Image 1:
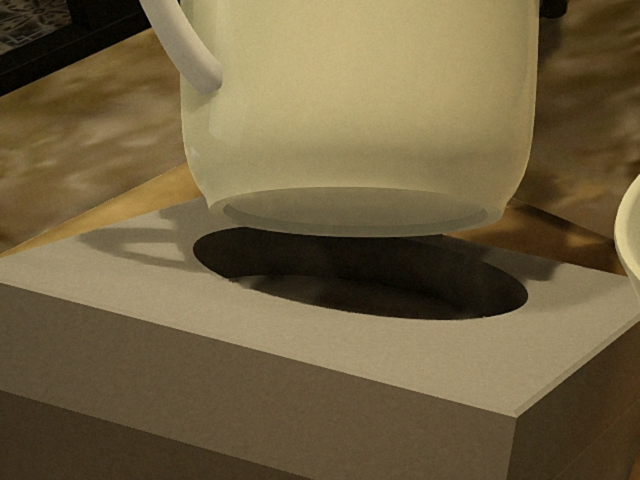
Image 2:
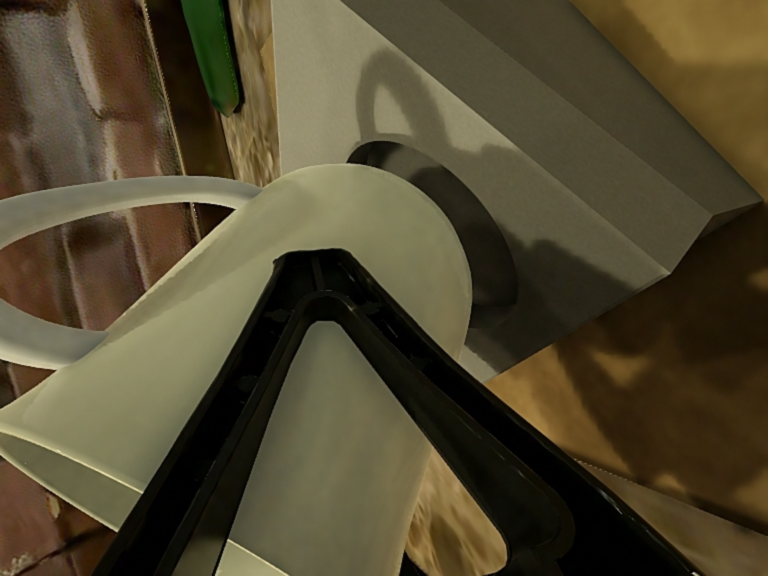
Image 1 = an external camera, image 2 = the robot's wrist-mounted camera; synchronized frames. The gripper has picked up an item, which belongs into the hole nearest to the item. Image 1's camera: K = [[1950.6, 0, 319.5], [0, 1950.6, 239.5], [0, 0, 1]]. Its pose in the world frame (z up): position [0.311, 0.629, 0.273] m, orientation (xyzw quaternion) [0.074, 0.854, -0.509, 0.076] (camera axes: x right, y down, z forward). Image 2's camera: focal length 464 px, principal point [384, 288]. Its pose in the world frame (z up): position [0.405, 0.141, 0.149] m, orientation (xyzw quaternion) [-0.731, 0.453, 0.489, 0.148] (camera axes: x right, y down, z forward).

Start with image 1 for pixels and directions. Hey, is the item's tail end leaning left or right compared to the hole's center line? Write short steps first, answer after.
Leading end at [355, 213]
30 mm back along its center line: [358, 79]
If it were straight, that would be at [375, 78]
The difference has a component of 17.1 px left
At about 4.6 px/mm, that's 17.1 / 4.6 = 3.7 mm
Its tail end leans asin(3.7 / 30) = 7° that way, so its leading end points right
=> left

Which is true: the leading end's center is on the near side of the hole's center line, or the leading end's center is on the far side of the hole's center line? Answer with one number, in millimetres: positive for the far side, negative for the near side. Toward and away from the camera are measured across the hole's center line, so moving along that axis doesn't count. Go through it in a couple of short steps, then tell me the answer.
Image 1: leading end at [355, 213], hole at [360, 269]
Image 2: leading end at [370, 249], hole at [421, 243]
Let g be the gap along the axis, d the offset away from image 1's camera, and s the offset to the right in image 1
s ≈ -2.9 mm
In image 1 it looks 11.7 mm out along the axis: 0.97 g + 0.24 d = 11.7
In image 2 it looks -9.7 mm across the axis (down is positive): 0.84 d + 0.54 s = -9.7
Solving: g = 14.5 mm, d = -9.7 mm
=> -9.7

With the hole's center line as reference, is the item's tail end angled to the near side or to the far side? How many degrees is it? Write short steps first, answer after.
If it were straight, the item would be seen about 78° from end-on
It's seen about 100° from end-on
Its tail end leans 100 - 78 = 22° to the far side, so its leading end points to the near side
=> far side, 22°
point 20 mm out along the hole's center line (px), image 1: [373, 182]
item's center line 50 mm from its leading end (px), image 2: [297, 367]
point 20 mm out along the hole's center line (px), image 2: [380, 279]
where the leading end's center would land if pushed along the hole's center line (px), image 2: [399, 225]
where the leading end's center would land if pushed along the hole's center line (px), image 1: [346, 277]

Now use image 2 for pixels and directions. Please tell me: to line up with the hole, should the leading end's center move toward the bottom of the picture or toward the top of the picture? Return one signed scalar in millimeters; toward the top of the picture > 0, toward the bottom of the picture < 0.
-9.6

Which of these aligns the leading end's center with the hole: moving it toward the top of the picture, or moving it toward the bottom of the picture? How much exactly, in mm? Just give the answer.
down, 9.6 mm
